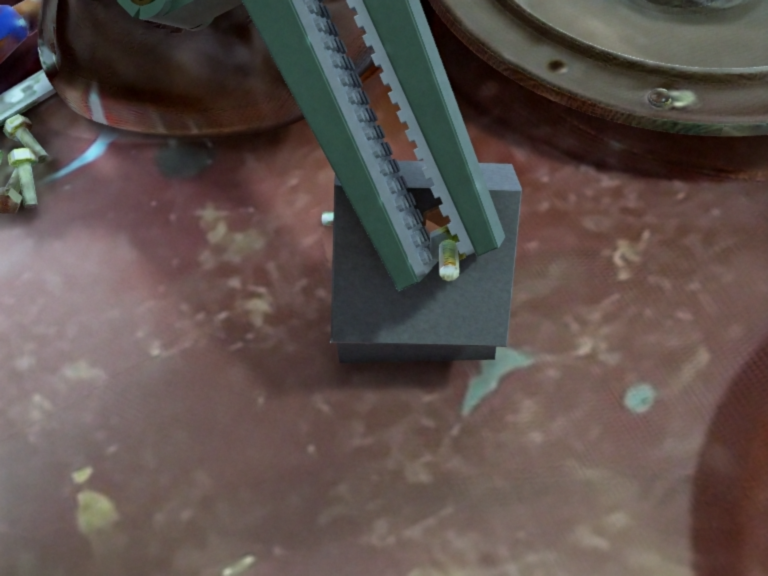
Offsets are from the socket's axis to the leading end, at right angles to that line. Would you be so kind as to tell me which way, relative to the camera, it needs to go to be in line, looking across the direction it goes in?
Away from the camera
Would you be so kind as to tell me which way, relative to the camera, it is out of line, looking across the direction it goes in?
Toward the camera
